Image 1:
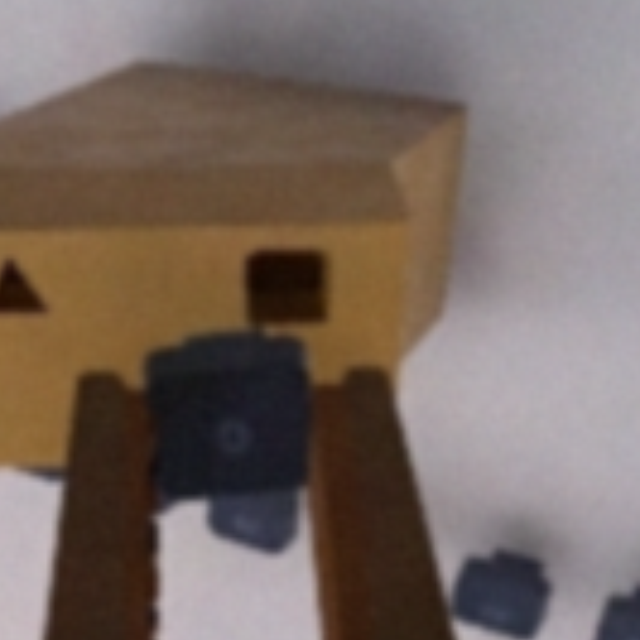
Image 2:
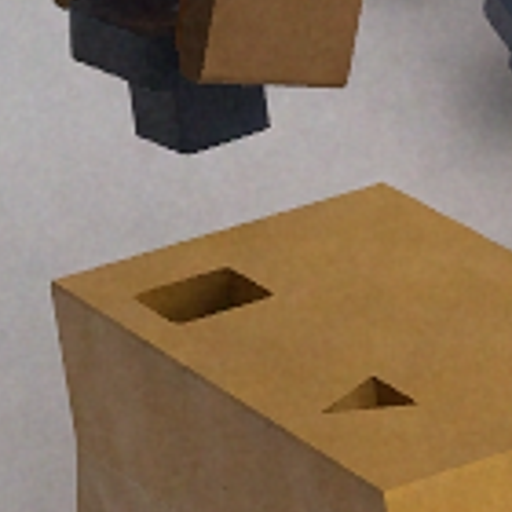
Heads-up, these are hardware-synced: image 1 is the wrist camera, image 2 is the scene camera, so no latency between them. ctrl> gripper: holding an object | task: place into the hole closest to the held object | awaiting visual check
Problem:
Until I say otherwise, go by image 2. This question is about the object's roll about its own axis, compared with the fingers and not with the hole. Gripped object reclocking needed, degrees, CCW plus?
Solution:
-7°
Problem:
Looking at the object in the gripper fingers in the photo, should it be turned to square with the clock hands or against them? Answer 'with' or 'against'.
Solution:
with
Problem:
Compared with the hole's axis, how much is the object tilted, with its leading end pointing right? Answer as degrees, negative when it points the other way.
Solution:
0
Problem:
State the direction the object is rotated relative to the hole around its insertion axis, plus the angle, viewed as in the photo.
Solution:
counterclockwise, 6°
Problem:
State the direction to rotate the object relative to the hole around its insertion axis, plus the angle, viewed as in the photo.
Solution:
clockwise, 6°
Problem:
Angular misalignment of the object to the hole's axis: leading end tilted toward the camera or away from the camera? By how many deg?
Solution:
0 degrees
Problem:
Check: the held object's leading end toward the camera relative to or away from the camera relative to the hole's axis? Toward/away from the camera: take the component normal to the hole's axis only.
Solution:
toward
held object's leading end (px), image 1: (227, 367)
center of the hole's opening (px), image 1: (288, 288)
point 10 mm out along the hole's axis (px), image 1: (296, 335)
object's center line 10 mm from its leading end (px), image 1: (232, 424)
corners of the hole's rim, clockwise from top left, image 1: (246, 252), (332, 250), (328, 323), (246, 325)
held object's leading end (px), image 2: (202, 130)
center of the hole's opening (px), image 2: (202, 295)
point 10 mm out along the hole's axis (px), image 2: (185, 186)
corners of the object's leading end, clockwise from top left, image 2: (132, 134), (218, 105), (274, 127), (186, 156)
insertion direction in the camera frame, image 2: [0.11, 0.90, 0.42]
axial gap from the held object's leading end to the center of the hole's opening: 17.3 mm
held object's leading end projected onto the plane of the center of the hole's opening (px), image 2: (232, 323)
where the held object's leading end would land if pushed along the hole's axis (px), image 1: (219, 282)
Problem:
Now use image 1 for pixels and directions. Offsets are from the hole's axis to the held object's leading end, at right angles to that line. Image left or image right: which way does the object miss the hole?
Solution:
Image left
